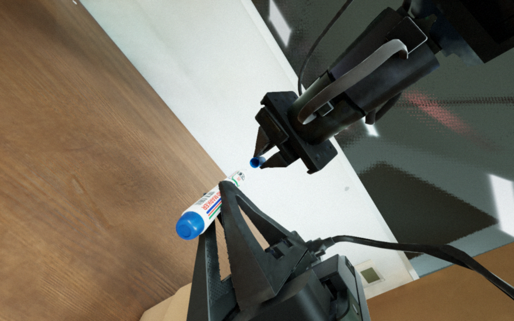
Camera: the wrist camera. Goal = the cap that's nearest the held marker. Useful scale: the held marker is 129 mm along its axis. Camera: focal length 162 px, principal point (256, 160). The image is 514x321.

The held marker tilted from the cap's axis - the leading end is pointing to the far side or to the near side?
Far side
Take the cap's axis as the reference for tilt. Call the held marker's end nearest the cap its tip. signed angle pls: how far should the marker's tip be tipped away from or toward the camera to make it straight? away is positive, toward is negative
-5°
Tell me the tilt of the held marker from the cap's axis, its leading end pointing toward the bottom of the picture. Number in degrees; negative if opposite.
-8
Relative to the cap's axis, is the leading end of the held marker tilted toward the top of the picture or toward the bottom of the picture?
Up
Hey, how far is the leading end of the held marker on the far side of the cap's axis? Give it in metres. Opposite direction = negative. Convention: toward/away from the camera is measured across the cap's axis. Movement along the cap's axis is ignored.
+0.005
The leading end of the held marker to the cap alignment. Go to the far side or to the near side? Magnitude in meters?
Near side, 0.005 m
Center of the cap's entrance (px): (254, 162)
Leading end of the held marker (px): (245, 170)
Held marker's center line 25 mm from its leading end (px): (240, 175)
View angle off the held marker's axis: 20°
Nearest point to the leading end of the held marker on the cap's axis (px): (248, 164)
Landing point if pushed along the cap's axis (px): (252, 167)
